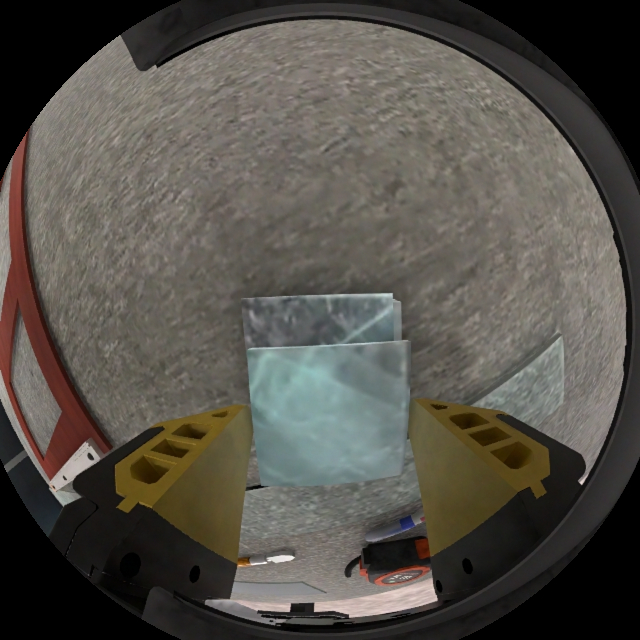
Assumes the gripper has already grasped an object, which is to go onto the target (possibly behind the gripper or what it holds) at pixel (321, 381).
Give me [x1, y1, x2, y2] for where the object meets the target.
[220, 250, 510, 540]
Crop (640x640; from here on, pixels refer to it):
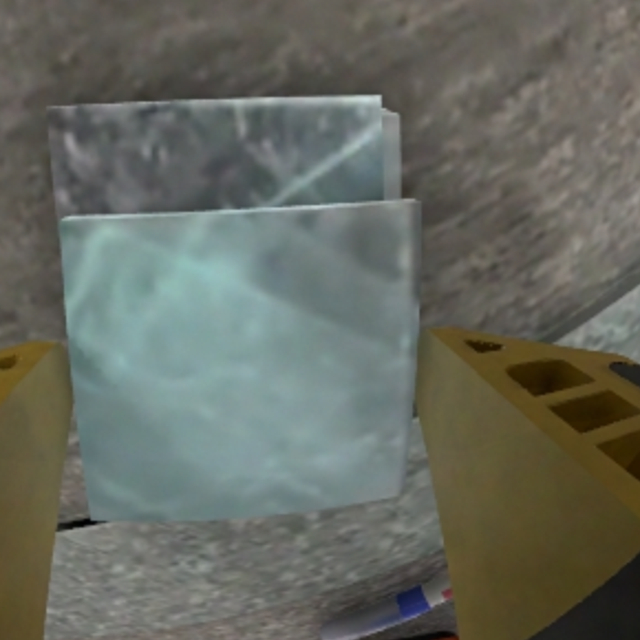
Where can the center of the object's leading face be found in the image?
(243, 376)
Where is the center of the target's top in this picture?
(225, 289)
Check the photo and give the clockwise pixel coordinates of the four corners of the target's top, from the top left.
(43, 106), (394, 92), (375, 425), (90, 431)
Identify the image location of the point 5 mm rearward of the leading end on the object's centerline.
(243, 387)
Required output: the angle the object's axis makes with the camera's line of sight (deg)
24
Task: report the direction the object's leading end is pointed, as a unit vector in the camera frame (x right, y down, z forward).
[0.02, 0.00, 1.00]
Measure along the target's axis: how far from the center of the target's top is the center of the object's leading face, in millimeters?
8.3 mm
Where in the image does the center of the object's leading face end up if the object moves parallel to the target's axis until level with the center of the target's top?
(243, 354)
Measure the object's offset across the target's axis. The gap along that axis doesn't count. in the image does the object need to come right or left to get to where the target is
left
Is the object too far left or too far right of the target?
right
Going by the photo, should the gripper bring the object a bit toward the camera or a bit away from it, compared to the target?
A bit toward the camera, 15.0 mm.
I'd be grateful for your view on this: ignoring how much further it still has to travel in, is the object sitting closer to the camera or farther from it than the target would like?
farther
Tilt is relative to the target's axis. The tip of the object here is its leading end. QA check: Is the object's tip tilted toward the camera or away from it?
The tip is tilted 10° away from the camera.
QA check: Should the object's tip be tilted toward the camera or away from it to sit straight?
The tip should be tilted 10° toward the camera.
